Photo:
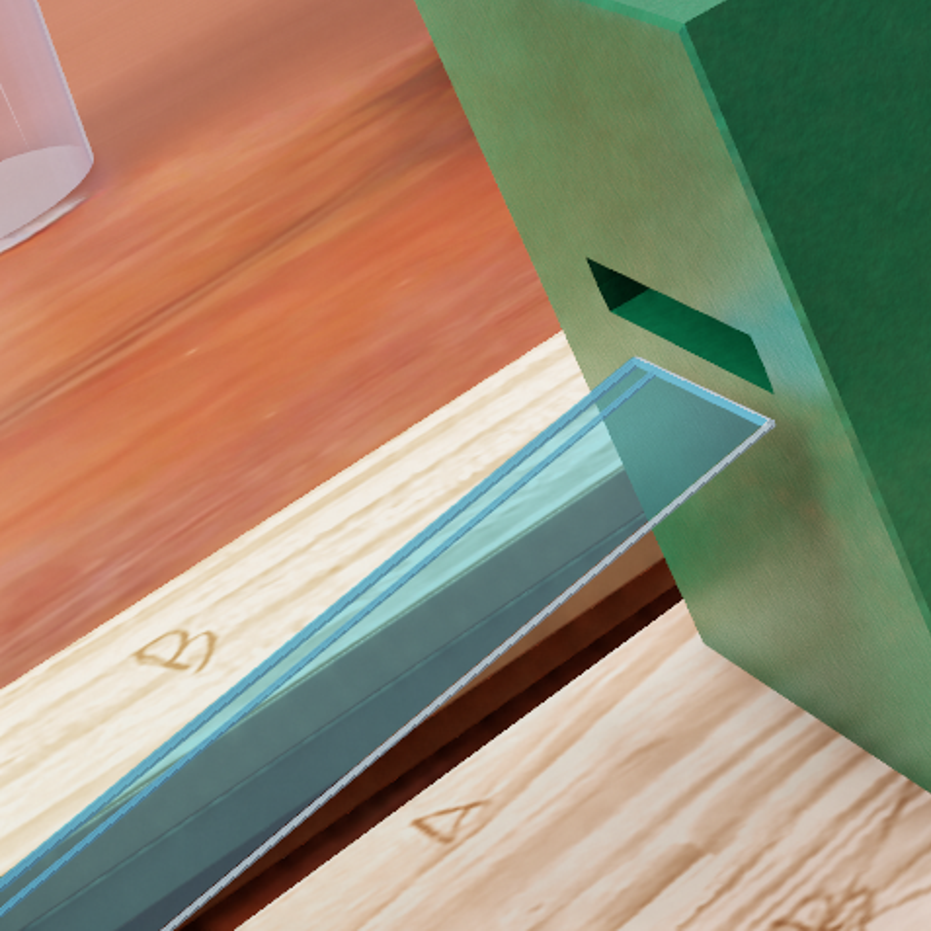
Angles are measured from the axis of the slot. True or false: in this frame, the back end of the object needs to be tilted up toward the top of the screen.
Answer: True

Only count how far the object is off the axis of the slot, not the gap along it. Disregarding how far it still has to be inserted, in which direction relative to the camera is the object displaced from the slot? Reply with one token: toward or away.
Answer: toward

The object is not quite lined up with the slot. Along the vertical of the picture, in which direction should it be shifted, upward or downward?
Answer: Upward

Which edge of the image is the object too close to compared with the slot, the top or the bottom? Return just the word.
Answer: bottom

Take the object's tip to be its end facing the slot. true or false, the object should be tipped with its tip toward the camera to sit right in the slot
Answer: false
